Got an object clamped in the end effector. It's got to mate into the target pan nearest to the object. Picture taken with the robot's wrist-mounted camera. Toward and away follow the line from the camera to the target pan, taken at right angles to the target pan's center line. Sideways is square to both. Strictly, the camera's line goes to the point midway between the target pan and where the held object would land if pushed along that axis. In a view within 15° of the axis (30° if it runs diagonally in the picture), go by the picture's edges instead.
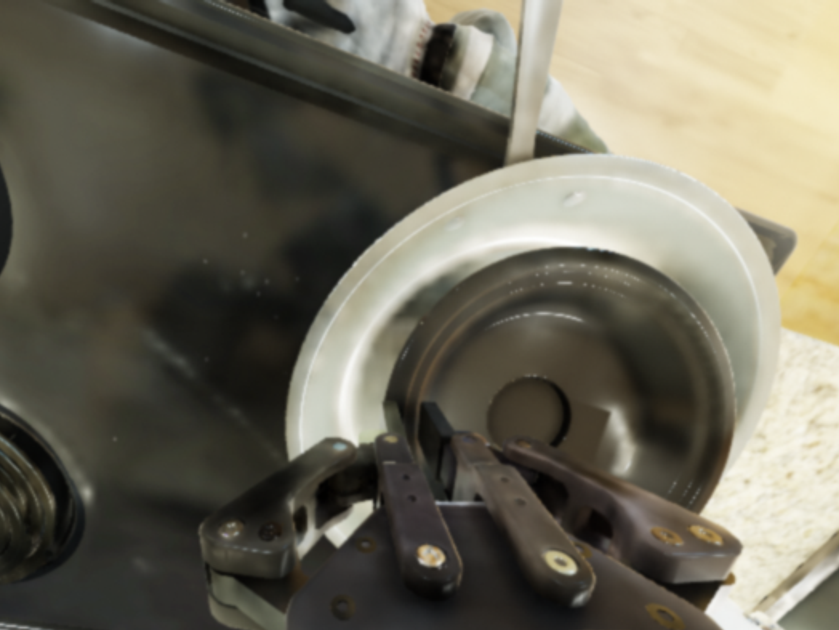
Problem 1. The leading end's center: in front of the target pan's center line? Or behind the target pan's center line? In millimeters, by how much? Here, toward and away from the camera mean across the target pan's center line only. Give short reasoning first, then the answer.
Leading end at (524, 416), target pan at (526, 425)
Gap along the axis ≈ 16.9 mm
Pushed straight in, it lands at (510, 404)
Its miss has a component of 26.4 px toward the viewer
Scale that way ≈ 1.28 px/mm
Offset = 26.4 / 1.28 = 20.6 mm
Answer: In front, 20.6 mm

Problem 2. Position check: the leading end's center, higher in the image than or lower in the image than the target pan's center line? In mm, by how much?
Higher, 2.8 mm

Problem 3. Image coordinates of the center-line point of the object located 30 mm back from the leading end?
(557, 428)

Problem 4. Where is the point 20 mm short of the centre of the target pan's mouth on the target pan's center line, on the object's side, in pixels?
(544, 440)

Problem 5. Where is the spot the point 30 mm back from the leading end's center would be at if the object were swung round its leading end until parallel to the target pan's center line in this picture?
(554, 442)
